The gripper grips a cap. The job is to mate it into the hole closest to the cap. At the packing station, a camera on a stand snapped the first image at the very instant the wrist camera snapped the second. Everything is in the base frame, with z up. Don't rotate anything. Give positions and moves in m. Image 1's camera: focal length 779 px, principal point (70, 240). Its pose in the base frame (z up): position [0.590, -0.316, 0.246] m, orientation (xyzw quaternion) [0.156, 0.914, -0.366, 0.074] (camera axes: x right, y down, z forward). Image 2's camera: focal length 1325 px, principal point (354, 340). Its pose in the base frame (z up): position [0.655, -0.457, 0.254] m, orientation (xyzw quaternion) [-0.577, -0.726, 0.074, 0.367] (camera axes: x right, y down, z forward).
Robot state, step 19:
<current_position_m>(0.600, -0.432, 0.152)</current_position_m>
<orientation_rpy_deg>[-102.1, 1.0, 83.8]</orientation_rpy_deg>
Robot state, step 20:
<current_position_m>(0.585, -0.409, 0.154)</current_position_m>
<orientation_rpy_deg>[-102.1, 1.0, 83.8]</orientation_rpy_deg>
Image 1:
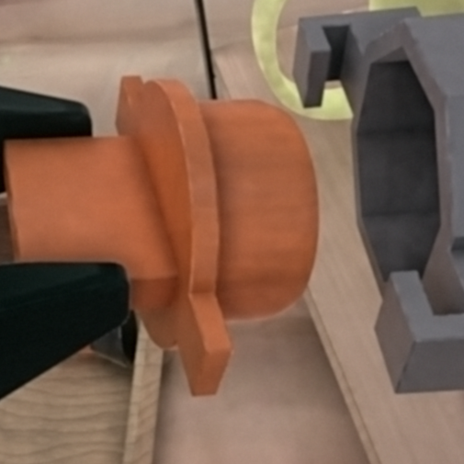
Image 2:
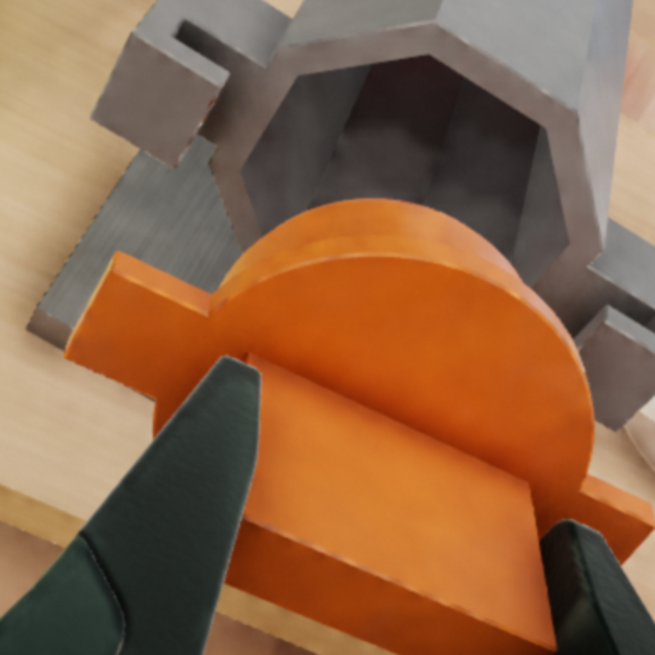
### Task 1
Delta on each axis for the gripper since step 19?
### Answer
(-0.015, 0.023, 0.002)

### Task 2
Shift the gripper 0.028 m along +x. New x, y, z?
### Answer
(0.613, -0.409, 0.154)

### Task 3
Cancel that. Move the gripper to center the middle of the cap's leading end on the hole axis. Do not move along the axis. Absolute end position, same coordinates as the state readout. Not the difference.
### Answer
(0.584, -0.411, 0.158)
